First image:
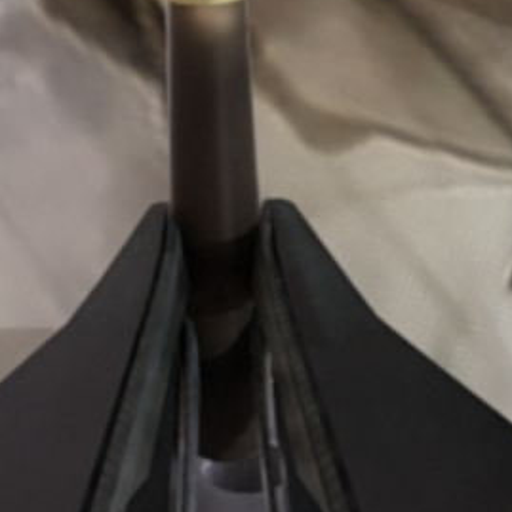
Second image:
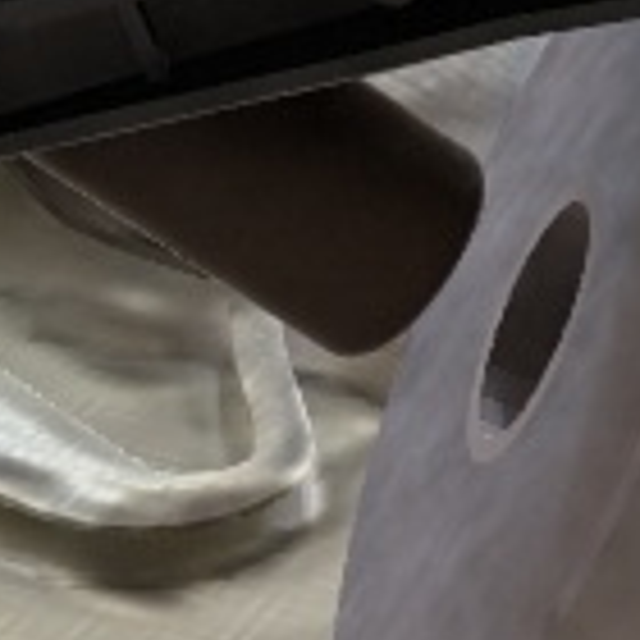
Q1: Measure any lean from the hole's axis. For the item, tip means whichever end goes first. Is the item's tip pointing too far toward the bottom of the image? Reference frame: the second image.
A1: Yes

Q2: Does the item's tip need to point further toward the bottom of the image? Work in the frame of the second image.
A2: No

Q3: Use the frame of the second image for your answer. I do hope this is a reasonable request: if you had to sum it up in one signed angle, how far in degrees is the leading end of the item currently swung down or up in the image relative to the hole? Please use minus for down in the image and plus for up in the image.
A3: -11°

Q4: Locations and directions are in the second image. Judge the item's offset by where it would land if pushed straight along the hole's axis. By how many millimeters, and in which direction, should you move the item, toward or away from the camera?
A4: 4 mm away from the camera

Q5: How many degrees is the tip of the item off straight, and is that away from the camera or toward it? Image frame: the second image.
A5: 6°, away from the camera

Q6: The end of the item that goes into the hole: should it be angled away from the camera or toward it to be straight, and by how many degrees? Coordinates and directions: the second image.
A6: Toward the camera, 6°

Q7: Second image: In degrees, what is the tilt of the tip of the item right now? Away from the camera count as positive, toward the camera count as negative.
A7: +6°
